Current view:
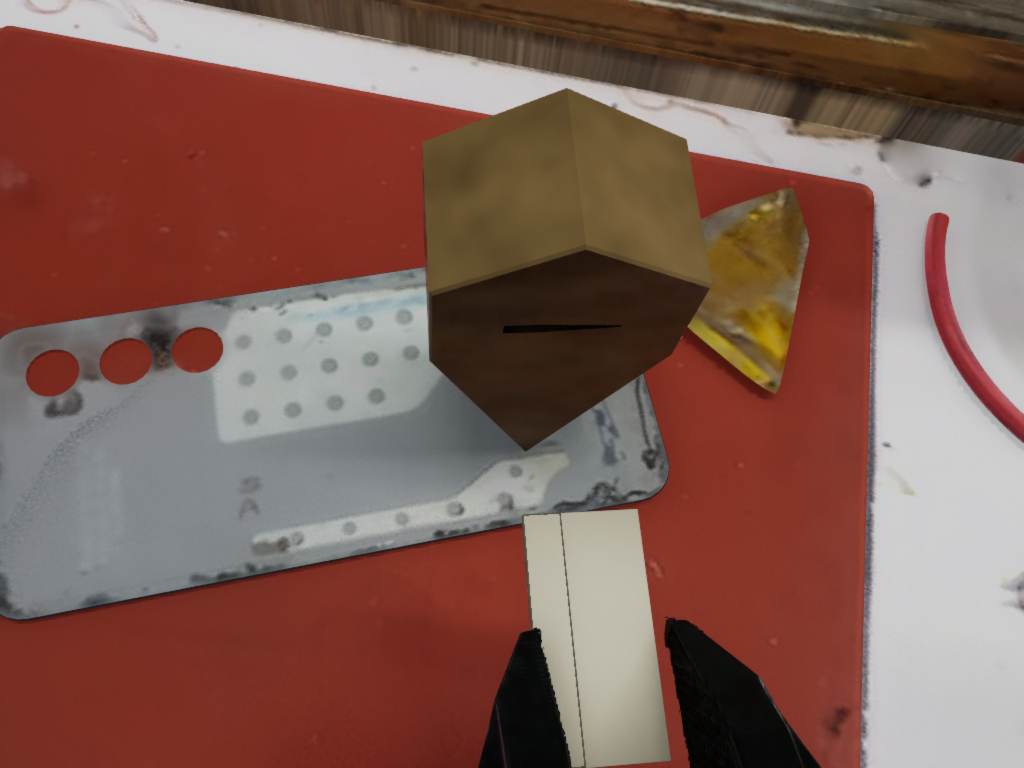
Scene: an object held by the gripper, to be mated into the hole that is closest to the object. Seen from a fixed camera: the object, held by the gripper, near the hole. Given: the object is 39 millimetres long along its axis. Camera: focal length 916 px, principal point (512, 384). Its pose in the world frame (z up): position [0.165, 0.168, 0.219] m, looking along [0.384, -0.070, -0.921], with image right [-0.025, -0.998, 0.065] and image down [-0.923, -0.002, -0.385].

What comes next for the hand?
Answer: Move the object 1.7 mm to the near side. Then push it straight in.
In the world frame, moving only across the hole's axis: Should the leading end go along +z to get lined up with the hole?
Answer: Yes
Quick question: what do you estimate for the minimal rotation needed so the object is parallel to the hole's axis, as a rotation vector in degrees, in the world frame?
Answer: [0, 0, 0]
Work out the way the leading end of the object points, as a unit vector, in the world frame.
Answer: [1.00, 0.05, -0.01]
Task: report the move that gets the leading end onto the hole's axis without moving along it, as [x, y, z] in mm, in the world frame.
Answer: [0.0, -0.1, 1.8]
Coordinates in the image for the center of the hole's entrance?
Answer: (562, 327)
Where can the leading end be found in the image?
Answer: (579, 511)
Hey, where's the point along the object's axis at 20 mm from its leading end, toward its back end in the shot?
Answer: (593, 635)
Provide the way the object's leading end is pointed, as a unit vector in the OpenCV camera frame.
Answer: [-0.08, -0.92, 0.39]
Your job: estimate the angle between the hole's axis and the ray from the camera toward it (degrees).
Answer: 64
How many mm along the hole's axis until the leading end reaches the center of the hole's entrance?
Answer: 33.0 mm
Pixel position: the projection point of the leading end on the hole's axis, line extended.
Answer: (581, 509)
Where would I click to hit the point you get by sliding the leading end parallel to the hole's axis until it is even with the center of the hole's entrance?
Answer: (560, 332)
